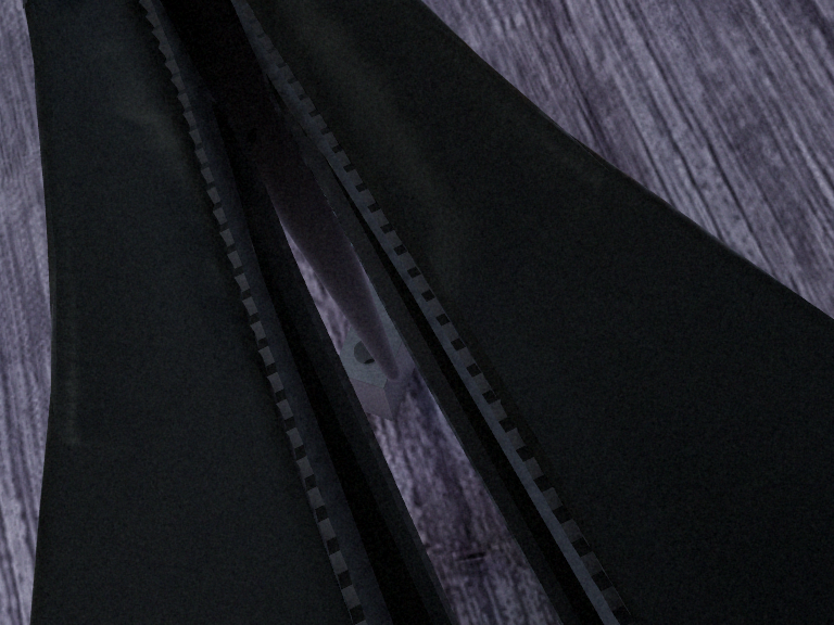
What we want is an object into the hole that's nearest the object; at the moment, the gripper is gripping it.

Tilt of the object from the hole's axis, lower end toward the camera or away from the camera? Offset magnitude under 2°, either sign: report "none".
away
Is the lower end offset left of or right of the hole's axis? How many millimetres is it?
right, 5 mm
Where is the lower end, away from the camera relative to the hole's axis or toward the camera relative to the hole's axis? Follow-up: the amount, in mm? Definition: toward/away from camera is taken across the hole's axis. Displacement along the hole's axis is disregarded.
toward, 9 mm
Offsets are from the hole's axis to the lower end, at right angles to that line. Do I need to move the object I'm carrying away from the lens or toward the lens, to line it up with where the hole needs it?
I need to move it away from the lens.
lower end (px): (394, 376)
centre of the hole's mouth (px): (366, 351)
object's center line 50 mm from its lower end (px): (376, 342)
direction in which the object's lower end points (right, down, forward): [0.05, 0.21, 0.98]
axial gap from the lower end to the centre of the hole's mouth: 1 mm
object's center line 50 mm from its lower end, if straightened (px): (376, 306)
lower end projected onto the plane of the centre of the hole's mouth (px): (394, 377)
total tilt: 9.3°
